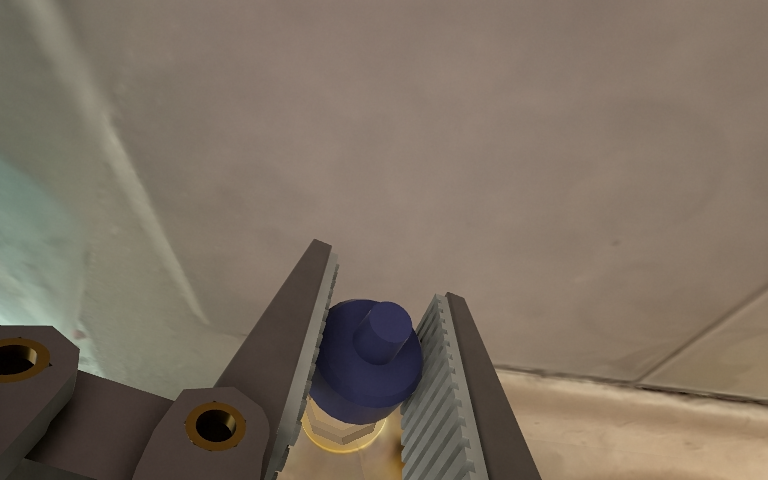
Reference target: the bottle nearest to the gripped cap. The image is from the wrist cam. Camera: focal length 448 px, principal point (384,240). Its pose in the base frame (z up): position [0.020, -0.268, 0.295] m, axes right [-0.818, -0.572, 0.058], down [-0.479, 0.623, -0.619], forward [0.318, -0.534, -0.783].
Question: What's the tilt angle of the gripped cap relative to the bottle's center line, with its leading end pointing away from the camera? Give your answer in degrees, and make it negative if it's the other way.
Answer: -2
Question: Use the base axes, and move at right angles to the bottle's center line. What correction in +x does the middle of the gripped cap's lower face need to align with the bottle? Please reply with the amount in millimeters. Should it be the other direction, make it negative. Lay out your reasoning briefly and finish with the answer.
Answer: Move right ≈ -2.8 mm, along [-0.79, -0.61, 0.00]
Move away from the camera ≈ -3.2 mm, along [0.61, -0.79, 0.00]
x: -2.8 × -0.79 + -3.2 × 0.61 = 0.3 mm
Answer: 0.3
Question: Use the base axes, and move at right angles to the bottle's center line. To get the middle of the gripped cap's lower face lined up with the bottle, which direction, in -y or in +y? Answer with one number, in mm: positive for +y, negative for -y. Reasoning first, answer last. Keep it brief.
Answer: Move right ≈ -2.8 mm, along [-0.79, -0.61, 0.00]
Move away from the camera ≈ -3.2 mm, along [0.61, -0.79, 0.00]
y: -2.8 × -0.61 + -3.2 × -0.79 = 4.2 mm
Answer: 4.2
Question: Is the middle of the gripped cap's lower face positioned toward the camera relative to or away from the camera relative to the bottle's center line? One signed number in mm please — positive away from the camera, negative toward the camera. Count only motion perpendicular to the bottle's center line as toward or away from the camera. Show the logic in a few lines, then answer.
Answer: Leading end at (355,368), bottle at (343,392)
Gap along the axis ≈ 6.4 mm
Pushed straight on, it lands at (355,379)
Its miss has a component of 13.3 px away from the camera
Scale that way ≈ 4.17 px/mm
Offset = 13.3 / 4.17 = 3.2 mm
Answer: 3.2
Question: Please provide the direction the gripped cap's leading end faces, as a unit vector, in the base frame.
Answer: [0.22, 0.21, -0.95]
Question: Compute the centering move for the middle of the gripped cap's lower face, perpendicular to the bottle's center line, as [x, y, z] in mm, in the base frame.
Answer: [0.3, 4.2, 0.0]
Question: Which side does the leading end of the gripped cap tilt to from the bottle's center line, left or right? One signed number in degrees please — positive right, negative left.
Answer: -18
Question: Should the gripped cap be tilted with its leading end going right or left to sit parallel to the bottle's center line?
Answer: right
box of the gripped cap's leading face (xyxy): [301, 320, 406, 425]
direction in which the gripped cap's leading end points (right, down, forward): [-0.35, 0.62, 0.70]
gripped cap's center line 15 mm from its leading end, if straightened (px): (356,339)
